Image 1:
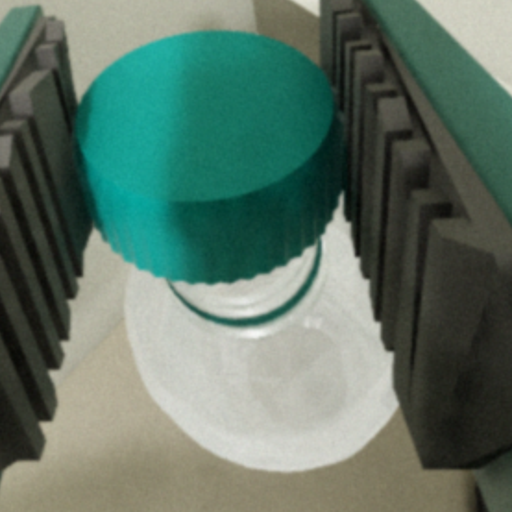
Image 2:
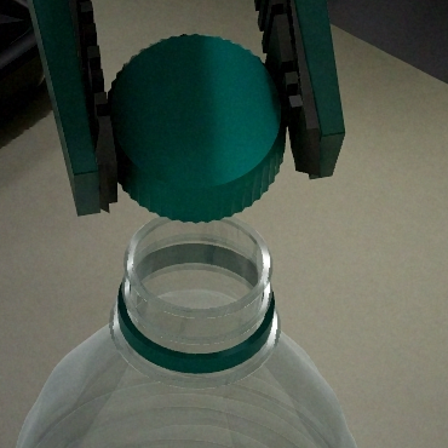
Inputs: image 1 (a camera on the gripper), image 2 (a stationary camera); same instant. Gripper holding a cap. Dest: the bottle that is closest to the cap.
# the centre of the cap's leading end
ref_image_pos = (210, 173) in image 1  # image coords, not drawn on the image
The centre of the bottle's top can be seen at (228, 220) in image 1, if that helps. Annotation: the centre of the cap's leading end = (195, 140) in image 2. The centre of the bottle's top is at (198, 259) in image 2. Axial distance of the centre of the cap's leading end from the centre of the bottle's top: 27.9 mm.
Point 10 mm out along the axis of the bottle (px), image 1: (219, 200)
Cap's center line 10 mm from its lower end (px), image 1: (202, 115)
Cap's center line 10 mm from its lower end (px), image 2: (195, 115)
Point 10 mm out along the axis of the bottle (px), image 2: (200, 221)
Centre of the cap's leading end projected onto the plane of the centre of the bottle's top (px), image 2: (189, 249)
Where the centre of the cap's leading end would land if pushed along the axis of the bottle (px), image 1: (237, 235)
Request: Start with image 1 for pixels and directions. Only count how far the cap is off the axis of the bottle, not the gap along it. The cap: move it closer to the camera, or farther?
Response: Farther
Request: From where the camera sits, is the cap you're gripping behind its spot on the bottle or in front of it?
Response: In front
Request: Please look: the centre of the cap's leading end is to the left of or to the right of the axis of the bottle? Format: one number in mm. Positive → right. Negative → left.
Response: 0.4
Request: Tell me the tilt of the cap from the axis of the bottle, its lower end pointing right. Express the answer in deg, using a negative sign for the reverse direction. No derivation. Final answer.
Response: -11
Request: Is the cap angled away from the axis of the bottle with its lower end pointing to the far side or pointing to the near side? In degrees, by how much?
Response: Near side, 18 degrees
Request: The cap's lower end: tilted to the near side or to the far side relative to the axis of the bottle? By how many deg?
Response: Near side, 18 degrees
